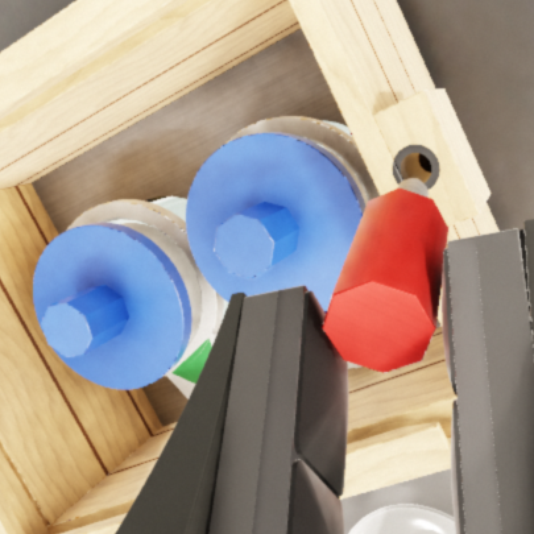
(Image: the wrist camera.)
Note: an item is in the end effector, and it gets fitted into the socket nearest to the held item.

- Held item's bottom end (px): [414, 184]
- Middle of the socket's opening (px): [415, 168]
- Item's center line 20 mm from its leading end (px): [401, 234]
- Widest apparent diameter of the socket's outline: 33 px
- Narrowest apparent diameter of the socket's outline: 31 px
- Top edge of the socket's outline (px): [415, 152]
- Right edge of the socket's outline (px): [431, 169]
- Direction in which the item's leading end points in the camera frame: [0.13, -0.49, 0.86]
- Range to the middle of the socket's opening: 14.4 cm
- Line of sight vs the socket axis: 15°

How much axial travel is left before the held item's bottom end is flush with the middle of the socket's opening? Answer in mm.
Unclear from nearly end-on: probably 18 to 33 mm. A side view would settle it.
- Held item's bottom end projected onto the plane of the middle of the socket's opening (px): [435, 169]

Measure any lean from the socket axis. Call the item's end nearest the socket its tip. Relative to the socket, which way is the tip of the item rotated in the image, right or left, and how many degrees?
Left, 6 degrees

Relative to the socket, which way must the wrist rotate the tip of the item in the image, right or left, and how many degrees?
Right, 6 degrees

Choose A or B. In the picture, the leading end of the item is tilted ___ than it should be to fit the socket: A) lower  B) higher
B
